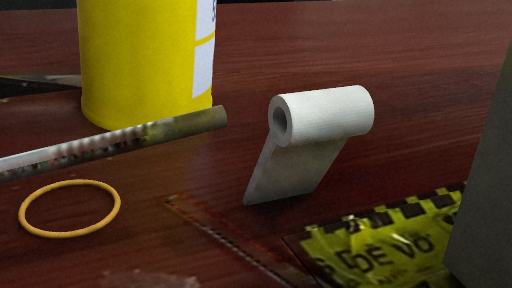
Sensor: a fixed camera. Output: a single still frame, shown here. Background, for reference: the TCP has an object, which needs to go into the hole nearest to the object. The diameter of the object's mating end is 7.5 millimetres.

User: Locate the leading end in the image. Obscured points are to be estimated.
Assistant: (223, 116)

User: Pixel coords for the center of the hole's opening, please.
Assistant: (279, 121)

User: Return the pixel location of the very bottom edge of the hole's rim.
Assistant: (281, 136)

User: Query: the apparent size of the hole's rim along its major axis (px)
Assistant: 30 px

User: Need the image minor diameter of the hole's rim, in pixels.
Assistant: 14 px

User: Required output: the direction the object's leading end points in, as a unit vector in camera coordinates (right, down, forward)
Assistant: [0.92, -0.25, 0.29]

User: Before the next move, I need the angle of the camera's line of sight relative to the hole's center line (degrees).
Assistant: 63°

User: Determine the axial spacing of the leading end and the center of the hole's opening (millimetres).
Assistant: 16 mm

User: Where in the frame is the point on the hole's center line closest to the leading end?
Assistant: (234, 127)

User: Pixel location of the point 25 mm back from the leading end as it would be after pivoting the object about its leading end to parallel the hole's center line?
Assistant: (147, 126)

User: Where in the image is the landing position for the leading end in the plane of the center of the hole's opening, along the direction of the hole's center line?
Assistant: (267, 110)

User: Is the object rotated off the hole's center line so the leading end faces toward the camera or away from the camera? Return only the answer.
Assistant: Toward

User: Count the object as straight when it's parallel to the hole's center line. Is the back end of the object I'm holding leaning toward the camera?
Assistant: No.

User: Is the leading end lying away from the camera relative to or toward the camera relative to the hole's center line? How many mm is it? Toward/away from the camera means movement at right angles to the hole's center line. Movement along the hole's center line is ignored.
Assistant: Away, 7 mm

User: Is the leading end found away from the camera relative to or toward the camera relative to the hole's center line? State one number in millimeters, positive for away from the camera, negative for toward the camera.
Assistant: 7

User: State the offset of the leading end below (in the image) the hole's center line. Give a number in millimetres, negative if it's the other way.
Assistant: -4

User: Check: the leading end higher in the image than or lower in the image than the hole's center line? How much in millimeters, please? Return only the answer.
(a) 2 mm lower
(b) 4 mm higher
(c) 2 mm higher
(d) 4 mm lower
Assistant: b
